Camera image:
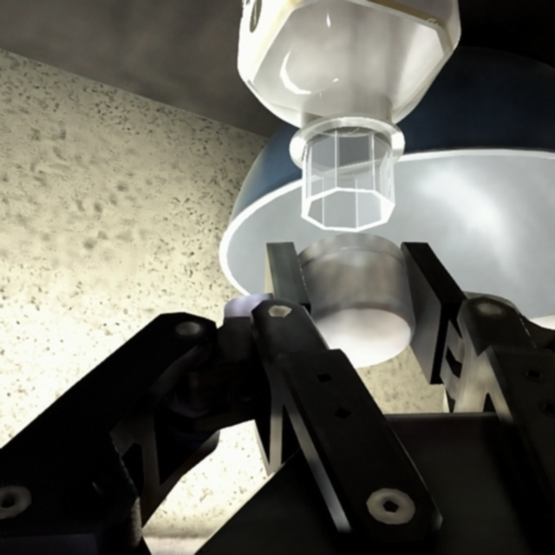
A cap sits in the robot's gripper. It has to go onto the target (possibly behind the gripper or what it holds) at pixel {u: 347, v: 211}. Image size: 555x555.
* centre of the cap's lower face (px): (346, 271)
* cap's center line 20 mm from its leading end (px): (355, 333)
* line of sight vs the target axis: 62 deg
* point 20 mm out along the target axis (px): (347, 277)
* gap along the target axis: 18 mm
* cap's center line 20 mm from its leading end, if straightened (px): (347, 343)
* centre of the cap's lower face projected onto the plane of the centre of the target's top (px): (345, 211)
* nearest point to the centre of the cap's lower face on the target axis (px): (347, 271)

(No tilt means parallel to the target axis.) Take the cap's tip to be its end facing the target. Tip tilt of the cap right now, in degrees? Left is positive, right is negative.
+6°

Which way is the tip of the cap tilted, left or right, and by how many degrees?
Left, 6 degrees

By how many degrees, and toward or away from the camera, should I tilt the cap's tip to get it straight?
16 degrees, toward the camera.

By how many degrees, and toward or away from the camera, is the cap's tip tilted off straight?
16 degrees, away from the camera.
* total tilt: 17 deg
